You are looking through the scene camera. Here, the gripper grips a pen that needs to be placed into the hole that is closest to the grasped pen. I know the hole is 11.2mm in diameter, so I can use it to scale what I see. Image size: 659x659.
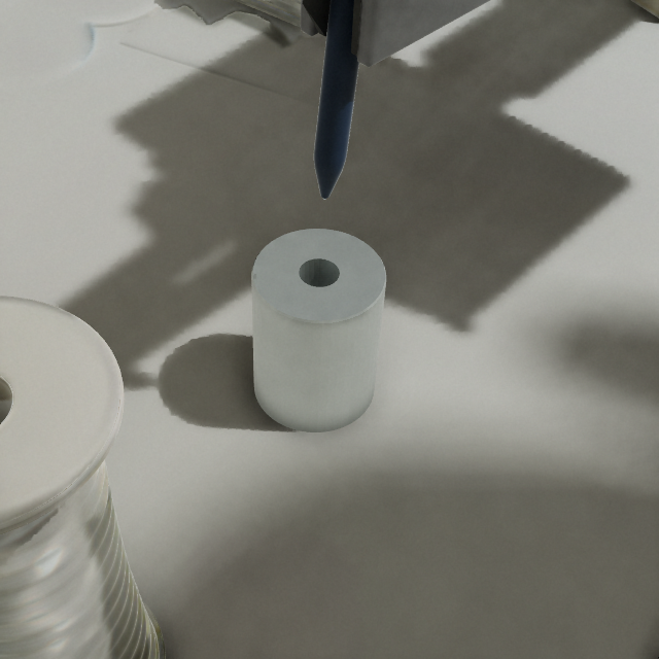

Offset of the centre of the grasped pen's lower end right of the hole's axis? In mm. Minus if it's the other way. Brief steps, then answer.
Leading end at (324, 199), hole at (319, 272)
Gap along the axis ≈ 28.7 mm
Pushed straight in, it lands at (320, 280)
Its miss has a component of 2.0 px right
Scale that way ≈ 3.64 px/mm
Offset = 2.0 / 3.64 = 0.5 mm
=> 0.5

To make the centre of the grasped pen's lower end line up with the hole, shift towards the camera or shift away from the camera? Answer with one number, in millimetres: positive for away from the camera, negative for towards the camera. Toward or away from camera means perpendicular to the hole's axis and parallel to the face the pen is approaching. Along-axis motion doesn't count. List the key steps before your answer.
Leading end at (324, 199), hole at (319, 272)
Gap along the axis ≈ 28.7 mm
Pushed straight in, it lands at (320, 280)
Its miss has a component of 7.9 px towards the camera
Scale that way ≈ 2.54 px/mm
Offset = 7.9 / 2.54 = 3.1 mm
=> 3.1

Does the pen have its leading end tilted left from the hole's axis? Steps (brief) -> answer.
Leading end at (324, 199)
50 mm back along its center line: (347, 18)
If it were straight, that would be at (332, 23)
The difference has a component of 14.7 px right
At about 4.55 px/mm, that's 14.7 / 4.55 = 3.2 mm
Its tail end leans asin(3.2 / 50) = 4° that way, so its leading end points left
=> Yes

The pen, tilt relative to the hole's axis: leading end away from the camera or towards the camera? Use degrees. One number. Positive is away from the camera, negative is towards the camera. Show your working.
Leading end at (324, 199)
50 mm back along its center line: (347, 18)
If it were straight, that would be at (332, 23)
The difference has a component of 6.8 px away from the camera
At about 2.41 px/mm, that's 6.8 / 2.41 = 2.8 mm
Its tail end leans asin(2.8 / 50) = 3° that way, so its leading end points towards the camera
=> -3
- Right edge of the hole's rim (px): (339, 273)
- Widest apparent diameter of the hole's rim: 41 px
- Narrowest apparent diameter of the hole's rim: 28 px
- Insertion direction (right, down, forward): [-0.04, 0.68, 0.73]
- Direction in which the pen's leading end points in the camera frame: [-0.10, 0.72, 0.69]
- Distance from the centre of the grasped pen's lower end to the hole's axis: 3.1 mm
